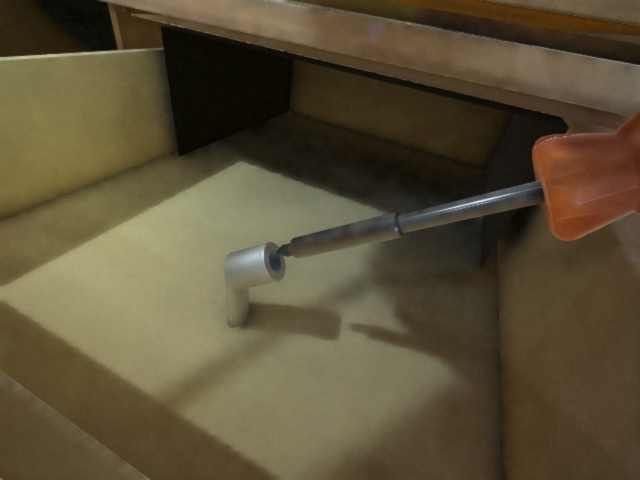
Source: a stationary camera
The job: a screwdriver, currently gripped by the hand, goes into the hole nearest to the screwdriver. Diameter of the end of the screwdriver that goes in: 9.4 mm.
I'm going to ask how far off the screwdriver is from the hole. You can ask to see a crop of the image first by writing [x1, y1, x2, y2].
[240, 200, 350, 310]
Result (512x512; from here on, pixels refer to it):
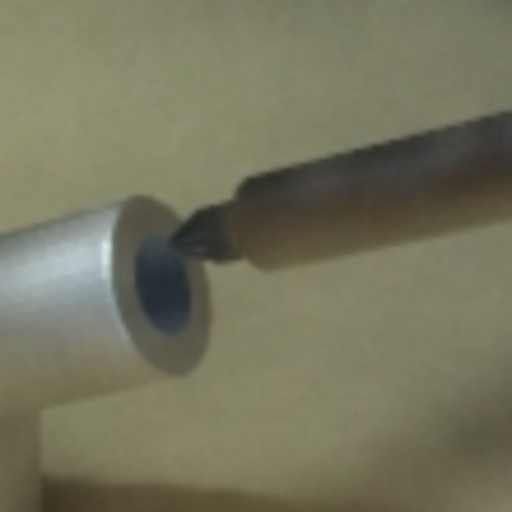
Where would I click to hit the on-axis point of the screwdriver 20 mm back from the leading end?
(335, 207)
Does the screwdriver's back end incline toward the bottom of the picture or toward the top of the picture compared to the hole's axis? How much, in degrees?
2° down
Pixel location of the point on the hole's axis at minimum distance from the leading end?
(181, 280)
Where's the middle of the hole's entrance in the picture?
(163, 285)
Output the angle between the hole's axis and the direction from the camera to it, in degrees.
59
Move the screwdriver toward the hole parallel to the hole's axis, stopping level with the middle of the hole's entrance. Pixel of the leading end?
(152, 250)
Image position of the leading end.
(170, 245)
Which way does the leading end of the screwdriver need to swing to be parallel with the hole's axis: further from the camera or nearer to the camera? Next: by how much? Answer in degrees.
10° nearer
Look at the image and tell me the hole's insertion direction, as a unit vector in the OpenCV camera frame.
[-0.90, 0.24, 0.37]
